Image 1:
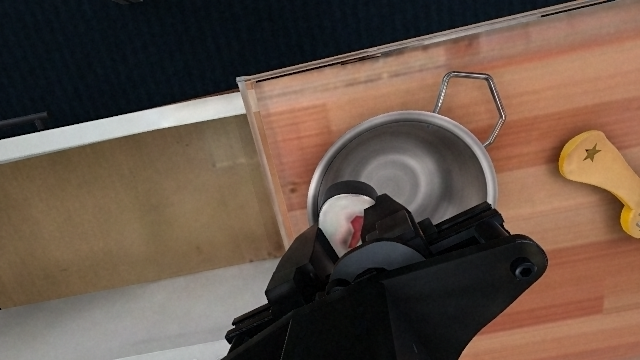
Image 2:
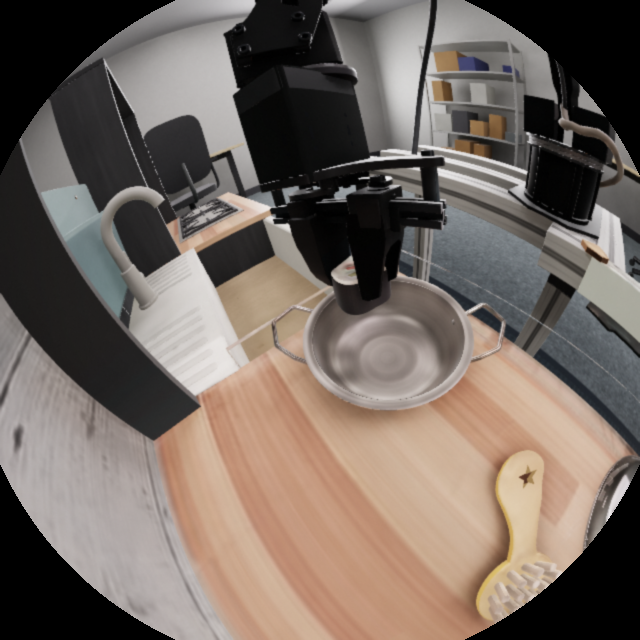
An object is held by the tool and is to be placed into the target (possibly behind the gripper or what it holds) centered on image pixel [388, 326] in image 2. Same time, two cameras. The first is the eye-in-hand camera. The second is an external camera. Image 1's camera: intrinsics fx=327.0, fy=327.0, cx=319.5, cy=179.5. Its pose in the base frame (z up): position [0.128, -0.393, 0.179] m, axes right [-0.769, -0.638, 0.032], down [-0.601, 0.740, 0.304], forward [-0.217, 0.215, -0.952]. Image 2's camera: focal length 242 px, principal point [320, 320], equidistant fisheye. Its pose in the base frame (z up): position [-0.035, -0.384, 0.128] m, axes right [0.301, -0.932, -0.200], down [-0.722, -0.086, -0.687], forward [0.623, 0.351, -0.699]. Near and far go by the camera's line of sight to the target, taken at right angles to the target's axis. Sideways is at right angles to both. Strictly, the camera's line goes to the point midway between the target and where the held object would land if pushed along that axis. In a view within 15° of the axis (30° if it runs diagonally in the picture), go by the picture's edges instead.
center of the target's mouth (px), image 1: [401, 206]
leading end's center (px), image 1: [352, 212]
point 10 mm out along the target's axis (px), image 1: [407, 215]
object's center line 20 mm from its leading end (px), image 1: [352, 230]
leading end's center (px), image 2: [363, 297]
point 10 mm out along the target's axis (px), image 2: [388, 313]
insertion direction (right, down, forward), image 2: [0.20, 0.69, 0.70]
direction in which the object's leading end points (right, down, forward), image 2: [0.23, 0.76, 0.60]
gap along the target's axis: 3.3 mm
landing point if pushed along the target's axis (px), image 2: [364, 301]
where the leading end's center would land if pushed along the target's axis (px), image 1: [351, 210]
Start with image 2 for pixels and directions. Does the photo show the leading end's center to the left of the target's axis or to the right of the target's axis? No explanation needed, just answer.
left
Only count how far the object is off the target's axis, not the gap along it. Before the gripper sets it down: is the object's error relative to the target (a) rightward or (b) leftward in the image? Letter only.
b
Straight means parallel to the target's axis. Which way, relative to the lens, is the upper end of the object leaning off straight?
Away from the lens
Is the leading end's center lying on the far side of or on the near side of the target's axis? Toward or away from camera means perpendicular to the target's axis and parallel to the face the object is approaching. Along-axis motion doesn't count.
far side
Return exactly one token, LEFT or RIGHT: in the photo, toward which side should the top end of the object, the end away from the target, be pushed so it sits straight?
RIGHT
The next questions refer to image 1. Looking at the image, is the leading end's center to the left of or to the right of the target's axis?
left
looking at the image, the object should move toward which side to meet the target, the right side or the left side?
the right side
